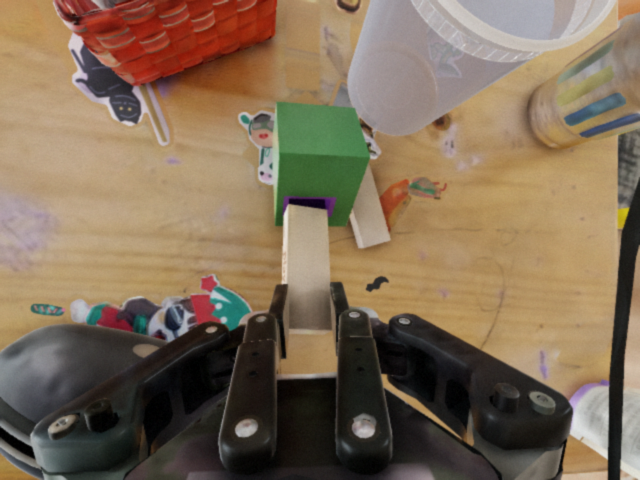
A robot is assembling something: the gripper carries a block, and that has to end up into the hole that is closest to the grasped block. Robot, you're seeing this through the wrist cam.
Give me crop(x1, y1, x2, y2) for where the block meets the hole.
crop(230, 180, 440, 390)
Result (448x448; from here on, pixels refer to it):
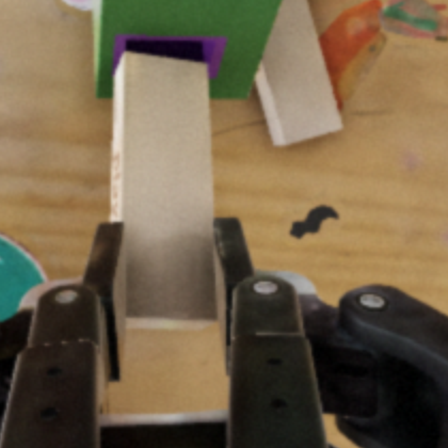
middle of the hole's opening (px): (168, 57)
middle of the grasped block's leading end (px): (160, 68)
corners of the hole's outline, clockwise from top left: (126, 39), (215, 41), (207, 74), (122, 73)
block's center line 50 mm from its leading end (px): (161, 230)
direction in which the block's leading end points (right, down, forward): [-0.03, -0.90, 0.44]
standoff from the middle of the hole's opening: 4.3 mm
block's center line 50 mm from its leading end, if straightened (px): (177, 217)
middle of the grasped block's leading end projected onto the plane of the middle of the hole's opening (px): (159, 57)
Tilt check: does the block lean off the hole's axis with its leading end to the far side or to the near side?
near side
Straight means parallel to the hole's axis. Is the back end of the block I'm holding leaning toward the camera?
No.
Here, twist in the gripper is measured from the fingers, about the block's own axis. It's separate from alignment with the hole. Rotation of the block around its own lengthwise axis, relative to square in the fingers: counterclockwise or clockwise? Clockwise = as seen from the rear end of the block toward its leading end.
clockwise
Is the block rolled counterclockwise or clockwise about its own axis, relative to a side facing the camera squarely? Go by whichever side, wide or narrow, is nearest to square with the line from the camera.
clockwise
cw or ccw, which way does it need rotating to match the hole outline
ccw
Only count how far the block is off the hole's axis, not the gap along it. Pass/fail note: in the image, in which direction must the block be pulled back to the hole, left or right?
Right
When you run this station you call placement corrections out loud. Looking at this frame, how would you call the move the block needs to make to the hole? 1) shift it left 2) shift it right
2
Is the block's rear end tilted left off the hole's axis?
yes
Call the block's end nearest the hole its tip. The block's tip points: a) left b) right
b
